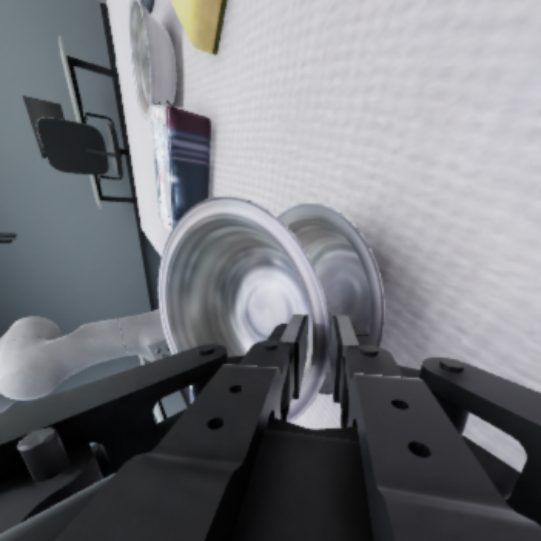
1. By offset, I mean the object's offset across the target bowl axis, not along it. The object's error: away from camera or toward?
Away from the camera.

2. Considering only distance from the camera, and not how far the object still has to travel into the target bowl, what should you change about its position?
Move it closer to the camera

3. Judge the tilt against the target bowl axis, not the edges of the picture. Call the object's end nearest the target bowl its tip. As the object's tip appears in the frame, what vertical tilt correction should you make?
Tip tilted down

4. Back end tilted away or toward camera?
toward

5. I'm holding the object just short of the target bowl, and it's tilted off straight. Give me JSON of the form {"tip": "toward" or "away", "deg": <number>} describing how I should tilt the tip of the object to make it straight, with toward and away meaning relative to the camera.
{"tip": "toward", "deg": 20}
